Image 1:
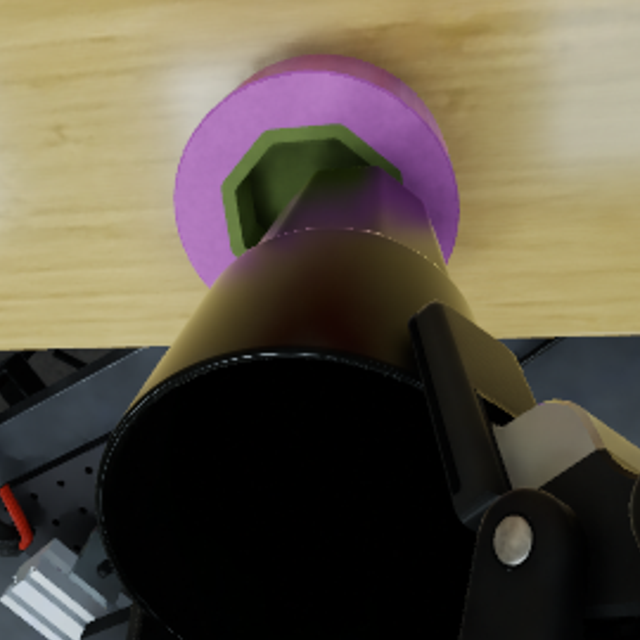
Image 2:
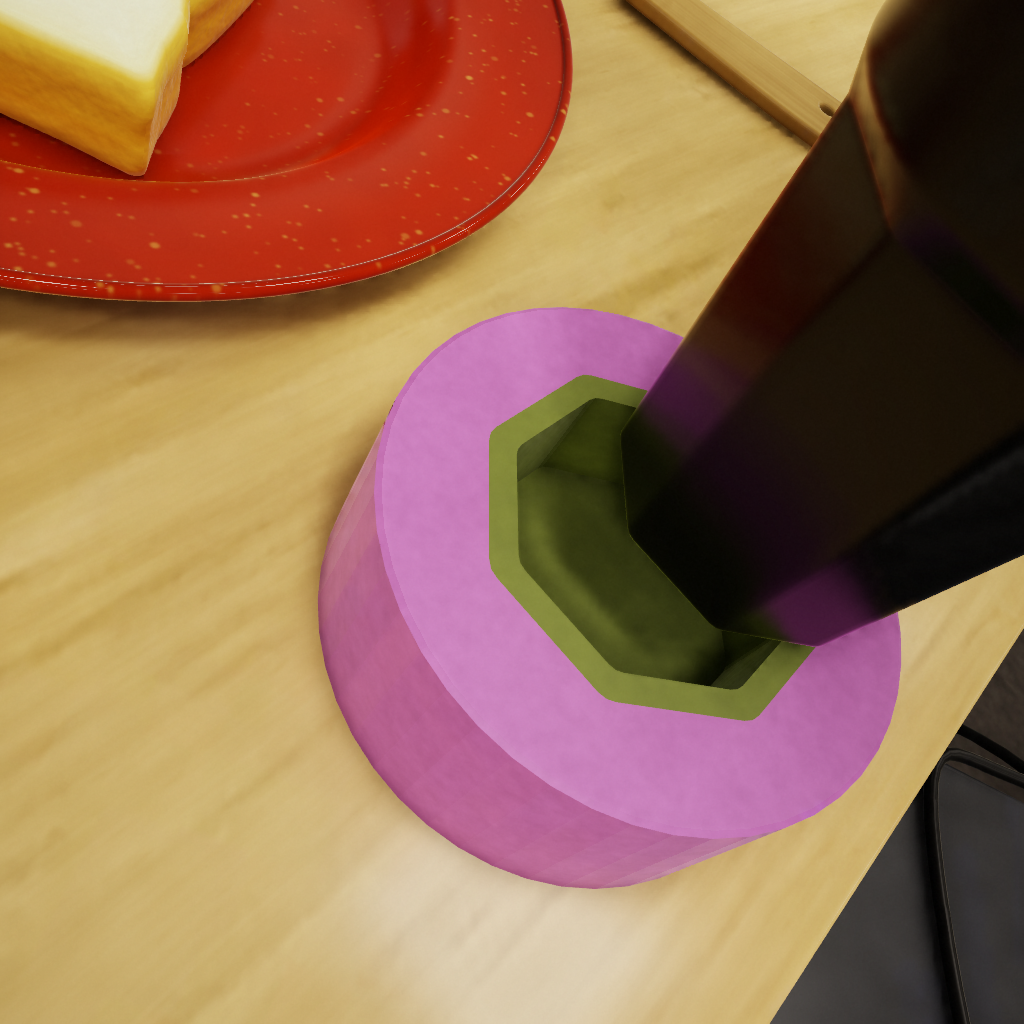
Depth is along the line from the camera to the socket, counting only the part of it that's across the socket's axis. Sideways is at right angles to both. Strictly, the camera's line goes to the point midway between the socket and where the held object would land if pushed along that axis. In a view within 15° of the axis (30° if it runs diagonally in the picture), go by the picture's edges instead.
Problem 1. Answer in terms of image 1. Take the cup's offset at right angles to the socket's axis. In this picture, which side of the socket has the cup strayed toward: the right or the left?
It has strayed toward the right.
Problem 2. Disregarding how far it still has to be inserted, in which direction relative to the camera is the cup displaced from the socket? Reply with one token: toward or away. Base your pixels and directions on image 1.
away
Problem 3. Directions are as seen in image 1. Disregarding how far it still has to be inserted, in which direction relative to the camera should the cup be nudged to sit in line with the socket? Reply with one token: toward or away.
toward
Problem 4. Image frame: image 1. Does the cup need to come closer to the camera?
Yes.
